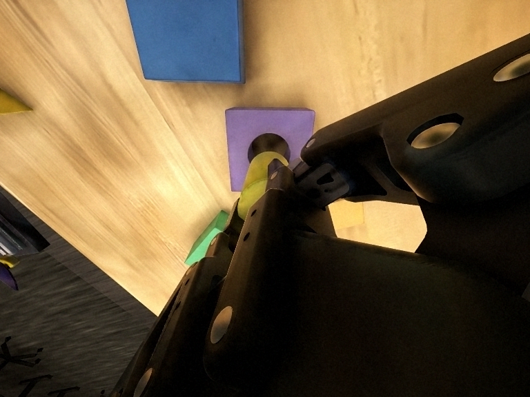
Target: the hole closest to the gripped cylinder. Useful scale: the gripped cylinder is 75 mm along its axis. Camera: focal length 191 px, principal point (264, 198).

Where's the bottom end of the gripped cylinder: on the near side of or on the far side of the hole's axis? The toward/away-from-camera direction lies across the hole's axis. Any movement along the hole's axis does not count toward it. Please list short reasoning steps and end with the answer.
Leading end at (269, 172), hole at (269, 155)
Gap along the axis ≈ 5.6 mm
Pushed straight in, it lands at (269, 169)
Its miss has a component of 14.6 px to the far side
Scale that way ≈ 1.03 px/mm
Offset = 14.6 / 1.03 = 14.2 mm
So: far side
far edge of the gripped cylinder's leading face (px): (269, 191)
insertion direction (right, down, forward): [0.01, -0.48, 0.88]
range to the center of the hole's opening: 17.9 cm
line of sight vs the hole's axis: 16°
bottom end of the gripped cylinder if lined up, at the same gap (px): (269, 157)
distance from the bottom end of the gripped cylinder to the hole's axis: 14.1 mm
